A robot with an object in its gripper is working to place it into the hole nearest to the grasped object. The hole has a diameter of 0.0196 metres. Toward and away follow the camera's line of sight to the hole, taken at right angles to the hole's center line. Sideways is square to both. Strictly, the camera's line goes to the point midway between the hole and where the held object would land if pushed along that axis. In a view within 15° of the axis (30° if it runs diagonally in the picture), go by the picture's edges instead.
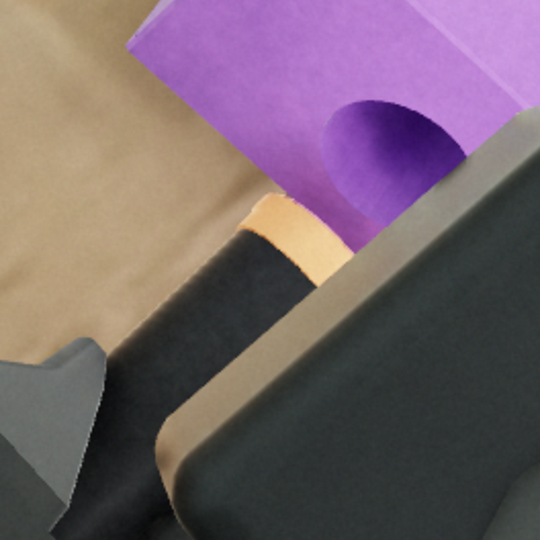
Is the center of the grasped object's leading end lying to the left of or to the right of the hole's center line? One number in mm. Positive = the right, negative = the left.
-1.7
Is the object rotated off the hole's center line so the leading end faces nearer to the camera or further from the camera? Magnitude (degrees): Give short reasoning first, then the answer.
If it were straight, the object would be seen about 50° from end-on
It's seen about 76° from end-on
Its tail end leans 76 - 50 = 26° further from the camera, so its leading end points nearer to the camera
So: 26° nearer
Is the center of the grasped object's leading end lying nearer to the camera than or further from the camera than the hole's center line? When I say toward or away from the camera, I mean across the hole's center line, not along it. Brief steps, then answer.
Leading end at (325, 251), hole at (398, 169)
Gap along the axis ≈ 5.6 mm
Pushed straight in, it lands at (346, 220)
Its miss has a component of 71.7 px further from the camera
Scale that way ≈ 5.76 px/mm
Offset = 71.7 / 5.76 = 12.4 mm
So: Further
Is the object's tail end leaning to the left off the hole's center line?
Yes
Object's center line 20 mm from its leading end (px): (203, 368)
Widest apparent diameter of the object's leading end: 163 px
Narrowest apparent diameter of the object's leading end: 40 px
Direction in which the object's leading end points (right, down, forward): [0.70, -0.67, 0.23]
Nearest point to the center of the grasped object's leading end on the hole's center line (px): (377, 200)
